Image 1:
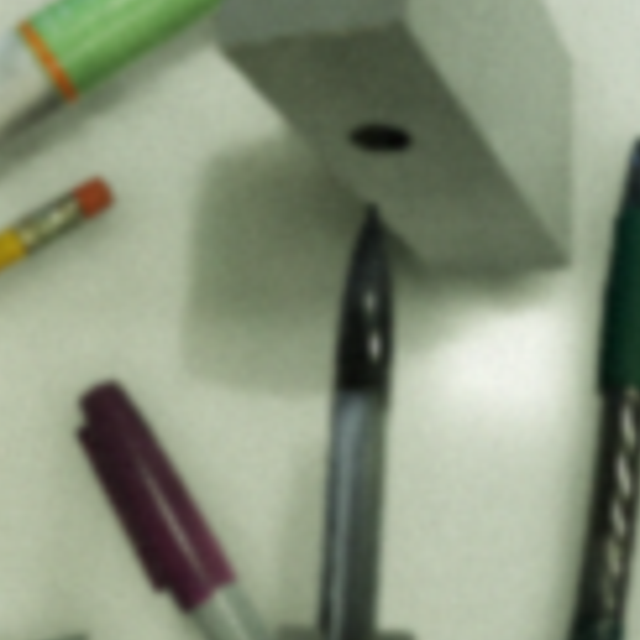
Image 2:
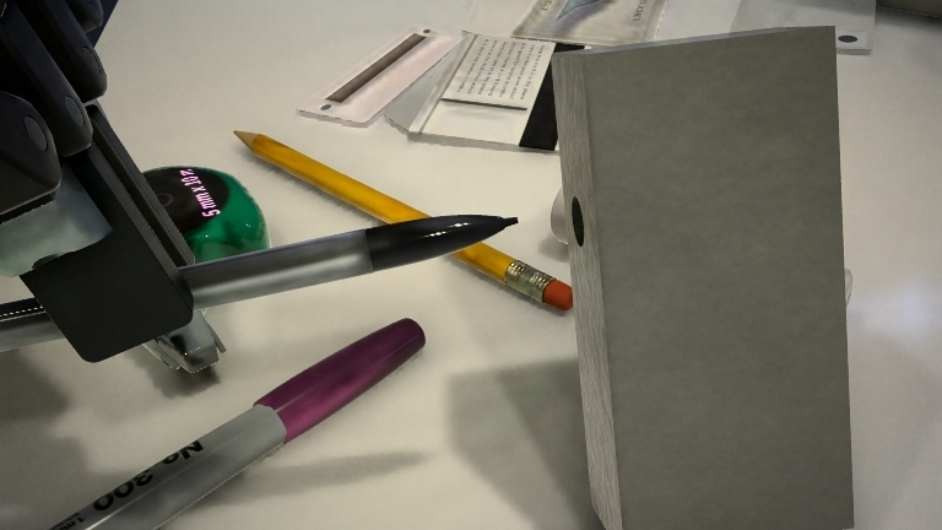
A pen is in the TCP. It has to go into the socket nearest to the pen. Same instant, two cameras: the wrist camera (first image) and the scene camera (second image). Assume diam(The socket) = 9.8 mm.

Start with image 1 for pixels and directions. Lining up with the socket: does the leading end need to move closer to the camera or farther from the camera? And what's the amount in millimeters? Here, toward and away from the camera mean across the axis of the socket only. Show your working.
Image 1: leading end at (373, 204), socket at (380, 139)
Image 2: leading end at (517, 220), socket at (577, 221)
Let g be the gap along the axis, d the offset away from image 1's camera, and s the offset to the right in image 1
s ≈ -0.3 mm
In image 1 it looks 9.7 mm out along the axis: 0.91 g + 0.42 d = 9.7
In image 2 it looks -1.8 mm across the axis (down is positive): 0.84 d + 0.55 s = -1.8
Solving: g = 11.6 mm, d = -1.9 mm
Answer: farther, 1.9 mm
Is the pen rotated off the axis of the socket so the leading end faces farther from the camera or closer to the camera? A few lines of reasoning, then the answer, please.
If it were straight, the pen would be seen about 68° from end-on
It's seen about 73° from end-on
Its rear end leans 73 - 68 = 5° farther from the camera, so its leading end points closer to the camera
Answer: closer
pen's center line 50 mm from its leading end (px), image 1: (351, 547)
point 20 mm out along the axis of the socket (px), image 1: (370, 263)
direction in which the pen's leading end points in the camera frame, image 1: [0.07, -0.94, 0.33]
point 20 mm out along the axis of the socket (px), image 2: (474, 235)
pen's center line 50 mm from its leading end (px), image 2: (255, 274)
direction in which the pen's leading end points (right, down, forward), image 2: [0.98, -0.20, 0.08]
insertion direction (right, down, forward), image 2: [0.99, -0.13, 0.11]
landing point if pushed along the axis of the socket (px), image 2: (577, 212)
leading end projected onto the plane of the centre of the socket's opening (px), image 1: (378, 133)
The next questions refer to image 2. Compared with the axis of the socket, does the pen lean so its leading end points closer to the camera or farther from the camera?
closer
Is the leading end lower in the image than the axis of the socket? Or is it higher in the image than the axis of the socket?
higher
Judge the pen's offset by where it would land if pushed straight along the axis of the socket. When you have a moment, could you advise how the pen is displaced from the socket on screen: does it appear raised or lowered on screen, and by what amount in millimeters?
Raised, 1.8 mm
